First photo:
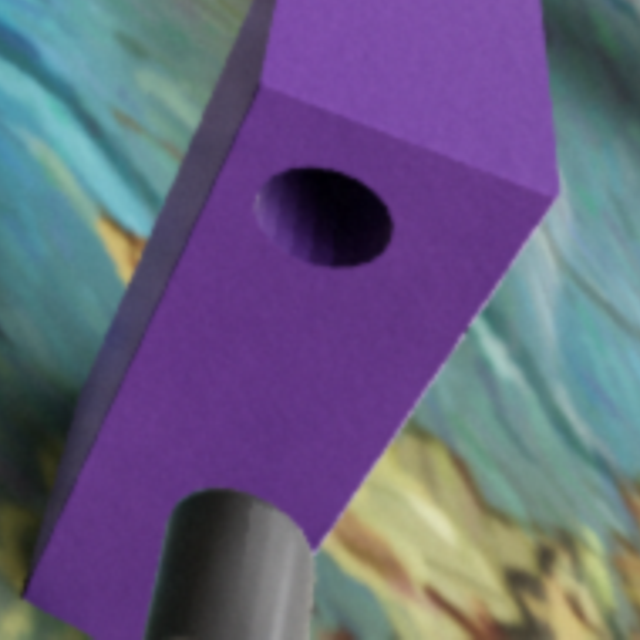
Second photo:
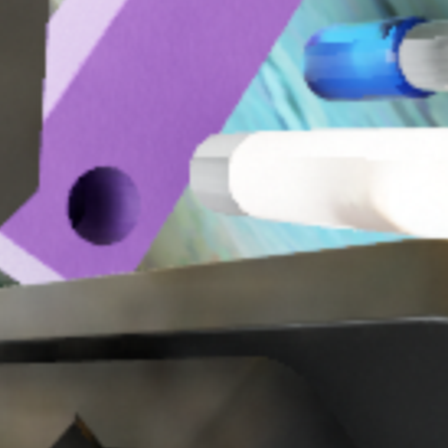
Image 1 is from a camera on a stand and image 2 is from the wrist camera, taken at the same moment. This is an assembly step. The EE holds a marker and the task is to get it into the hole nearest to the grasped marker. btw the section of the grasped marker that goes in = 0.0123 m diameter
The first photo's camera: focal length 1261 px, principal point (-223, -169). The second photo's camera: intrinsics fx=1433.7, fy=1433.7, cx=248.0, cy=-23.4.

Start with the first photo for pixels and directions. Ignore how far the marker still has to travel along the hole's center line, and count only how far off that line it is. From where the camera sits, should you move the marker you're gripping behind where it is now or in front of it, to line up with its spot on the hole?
In front

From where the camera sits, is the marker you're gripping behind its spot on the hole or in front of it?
Behind

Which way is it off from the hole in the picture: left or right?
Left

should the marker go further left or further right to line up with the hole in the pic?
further right

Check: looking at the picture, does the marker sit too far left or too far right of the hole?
Too far left
